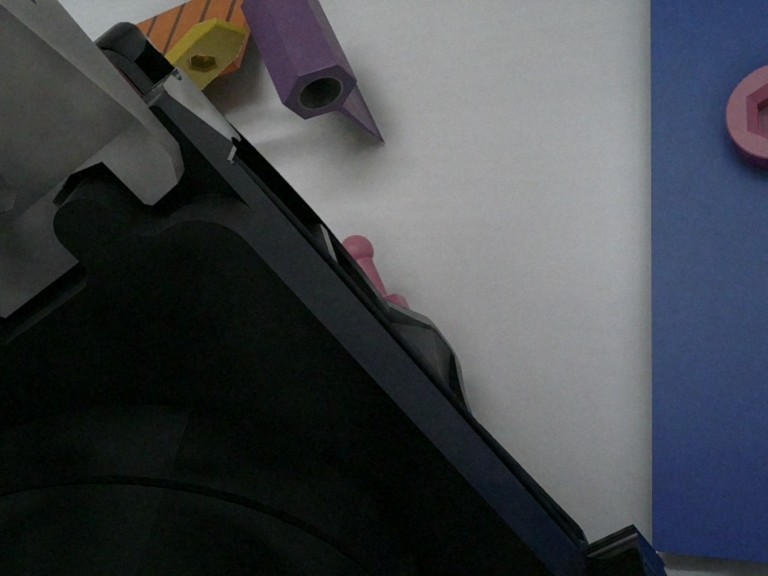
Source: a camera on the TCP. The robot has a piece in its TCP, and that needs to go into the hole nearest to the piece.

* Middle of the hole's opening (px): (320, 93)
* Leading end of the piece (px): (350, 238)
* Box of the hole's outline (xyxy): [299, 77, 341, 108]
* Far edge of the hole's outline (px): (325, 105)
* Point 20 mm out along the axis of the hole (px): (348, 154)
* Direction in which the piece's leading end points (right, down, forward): [-0.37, -0.84, 0.39]
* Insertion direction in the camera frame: [-0.37, -0.84, 0.40]
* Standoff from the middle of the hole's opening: 33.3 mm
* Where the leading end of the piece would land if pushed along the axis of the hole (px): (306, 138)
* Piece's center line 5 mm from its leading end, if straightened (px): (356, 254)

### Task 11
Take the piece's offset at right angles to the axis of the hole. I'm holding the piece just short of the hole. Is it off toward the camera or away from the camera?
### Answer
It's off away from the camera.

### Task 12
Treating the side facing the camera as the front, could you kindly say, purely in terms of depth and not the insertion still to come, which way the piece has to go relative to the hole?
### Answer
Toward the front
